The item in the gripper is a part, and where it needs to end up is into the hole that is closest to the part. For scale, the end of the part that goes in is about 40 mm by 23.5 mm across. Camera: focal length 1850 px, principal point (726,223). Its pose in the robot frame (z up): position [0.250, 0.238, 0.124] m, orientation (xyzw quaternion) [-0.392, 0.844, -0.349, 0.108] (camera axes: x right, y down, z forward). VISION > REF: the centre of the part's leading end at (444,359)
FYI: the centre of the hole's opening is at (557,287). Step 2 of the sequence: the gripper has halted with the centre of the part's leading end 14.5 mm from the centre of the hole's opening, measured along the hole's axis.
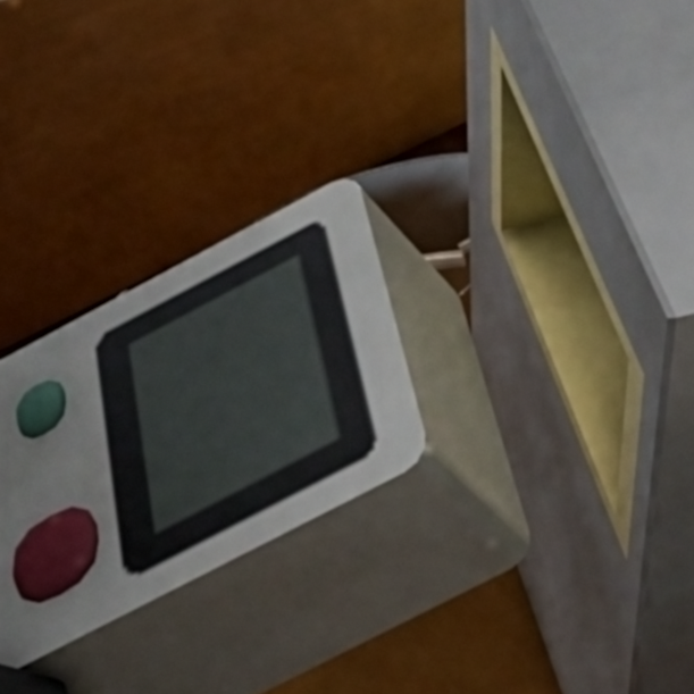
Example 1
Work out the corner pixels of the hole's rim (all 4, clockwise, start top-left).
(501,65), (628,359), (615,517), (500,230)
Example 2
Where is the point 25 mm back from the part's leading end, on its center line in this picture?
(243,463)
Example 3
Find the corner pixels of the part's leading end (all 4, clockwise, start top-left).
(356,172), (455,282), (535,552), (430,454)
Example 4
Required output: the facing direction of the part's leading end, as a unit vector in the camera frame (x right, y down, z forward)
[0.88, -0.46, -0.08]
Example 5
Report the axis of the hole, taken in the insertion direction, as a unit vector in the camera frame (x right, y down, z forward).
[0.93, -0.21, 0.31]
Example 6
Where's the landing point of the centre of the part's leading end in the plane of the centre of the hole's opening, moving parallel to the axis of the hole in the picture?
(572,329)
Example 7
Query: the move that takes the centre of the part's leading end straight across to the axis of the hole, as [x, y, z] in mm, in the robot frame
[5.1, -2.0, 0.8]
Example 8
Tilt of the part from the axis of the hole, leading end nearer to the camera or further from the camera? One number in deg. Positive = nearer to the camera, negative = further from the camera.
23.0
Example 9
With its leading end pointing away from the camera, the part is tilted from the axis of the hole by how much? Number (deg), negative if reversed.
-23.0
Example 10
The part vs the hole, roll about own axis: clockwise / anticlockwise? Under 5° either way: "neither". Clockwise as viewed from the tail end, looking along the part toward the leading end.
neither
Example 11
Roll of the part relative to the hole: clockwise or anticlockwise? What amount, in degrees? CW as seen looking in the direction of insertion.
1.5° anticlockwise
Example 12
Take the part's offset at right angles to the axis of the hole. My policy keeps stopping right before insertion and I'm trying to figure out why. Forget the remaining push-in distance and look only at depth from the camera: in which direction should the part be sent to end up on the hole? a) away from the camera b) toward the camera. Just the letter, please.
a
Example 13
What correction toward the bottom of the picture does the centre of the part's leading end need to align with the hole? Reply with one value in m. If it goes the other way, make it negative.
-0.0048
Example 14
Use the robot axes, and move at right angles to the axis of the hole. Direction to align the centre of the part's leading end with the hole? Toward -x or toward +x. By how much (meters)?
0.0051 m +x
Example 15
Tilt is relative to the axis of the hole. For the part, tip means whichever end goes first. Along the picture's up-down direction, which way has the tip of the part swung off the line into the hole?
Upward
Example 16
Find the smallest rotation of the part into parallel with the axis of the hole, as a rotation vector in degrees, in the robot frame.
[25, -10, 2]
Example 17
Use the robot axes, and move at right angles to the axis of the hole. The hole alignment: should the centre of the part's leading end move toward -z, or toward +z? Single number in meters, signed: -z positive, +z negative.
-0.0008
